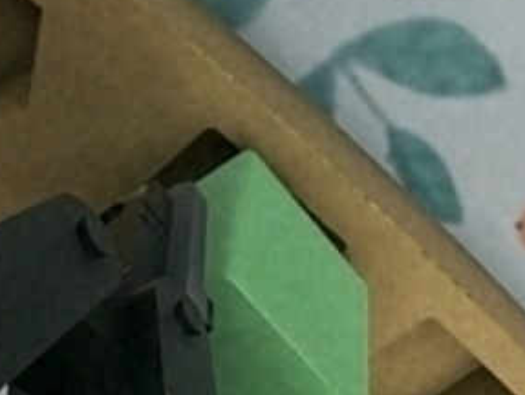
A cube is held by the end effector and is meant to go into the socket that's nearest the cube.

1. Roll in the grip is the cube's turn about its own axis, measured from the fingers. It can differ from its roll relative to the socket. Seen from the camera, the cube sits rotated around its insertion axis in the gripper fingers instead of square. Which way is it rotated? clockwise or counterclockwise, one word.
counterclockwise
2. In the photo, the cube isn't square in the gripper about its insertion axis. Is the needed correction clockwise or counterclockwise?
Clockwise
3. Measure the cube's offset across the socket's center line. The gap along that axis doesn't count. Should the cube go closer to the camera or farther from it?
Closer
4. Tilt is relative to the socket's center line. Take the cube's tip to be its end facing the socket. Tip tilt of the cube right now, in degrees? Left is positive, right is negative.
-8°
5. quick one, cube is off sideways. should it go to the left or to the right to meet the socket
to the left
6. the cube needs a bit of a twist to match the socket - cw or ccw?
ccw
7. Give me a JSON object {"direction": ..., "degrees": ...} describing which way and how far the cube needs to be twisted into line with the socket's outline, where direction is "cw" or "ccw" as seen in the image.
{"direction": "ccw", "degrees": 6}
